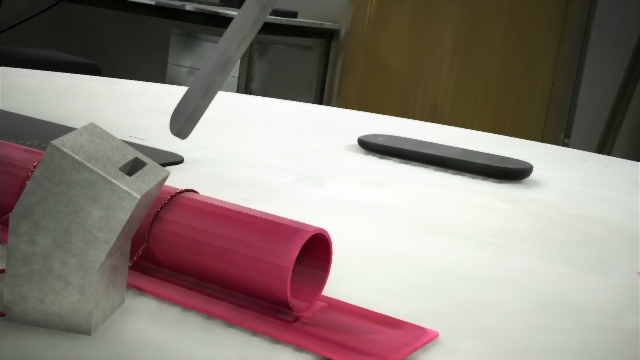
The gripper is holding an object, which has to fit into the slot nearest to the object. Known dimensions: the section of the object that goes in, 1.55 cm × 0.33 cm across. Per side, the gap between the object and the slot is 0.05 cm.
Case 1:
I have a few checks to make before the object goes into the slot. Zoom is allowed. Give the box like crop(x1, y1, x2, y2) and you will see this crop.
crop(20, 0, 350, 330)
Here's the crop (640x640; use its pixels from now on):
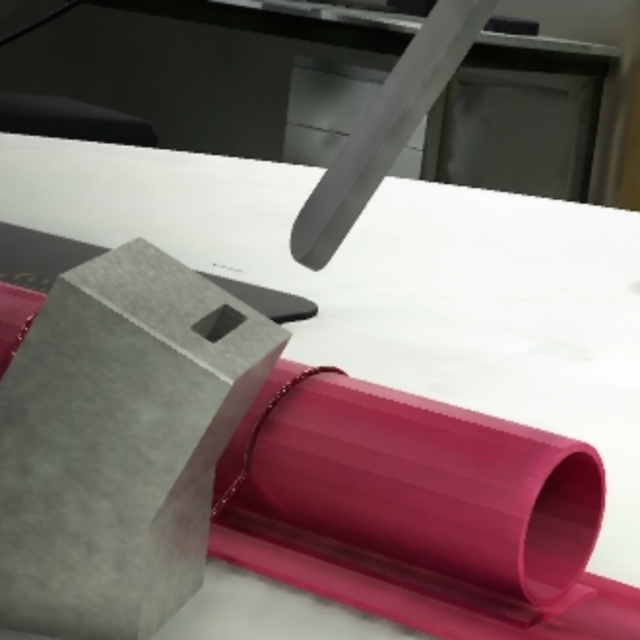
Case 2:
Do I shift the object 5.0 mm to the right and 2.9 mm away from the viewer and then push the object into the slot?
Not yet. That move goes the wrong way. Tilt the object's rear end 2° to the left, pivoting on its leading end. Twist it 24° clockwise, as seen from its rear end. Shift the object 5.0 mm to the left and 2.9 mm away from the viewer. Then guide it straight in.
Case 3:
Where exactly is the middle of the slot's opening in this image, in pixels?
[219, 322]
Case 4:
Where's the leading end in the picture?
[300, 257]
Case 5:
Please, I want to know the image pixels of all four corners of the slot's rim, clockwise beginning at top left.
[188, 327], [225, 303], [249, 318], [213, 344]
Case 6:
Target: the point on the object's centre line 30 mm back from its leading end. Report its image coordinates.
[416, 79]
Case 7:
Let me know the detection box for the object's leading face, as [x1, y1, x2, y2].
[286, 234, 315, 280]
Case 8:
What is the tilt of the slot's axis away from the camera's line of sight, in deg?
70°
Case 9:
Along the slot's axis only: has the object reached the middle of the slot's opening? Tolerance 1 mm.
no
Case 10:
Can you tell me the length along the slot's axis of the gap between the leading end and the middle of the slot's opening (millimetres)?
15.5 mm
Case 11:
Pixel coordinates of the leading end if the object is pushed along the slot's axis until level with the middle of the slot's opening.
[247, 346]
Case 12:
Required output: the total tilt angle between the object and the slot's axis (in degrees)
2°
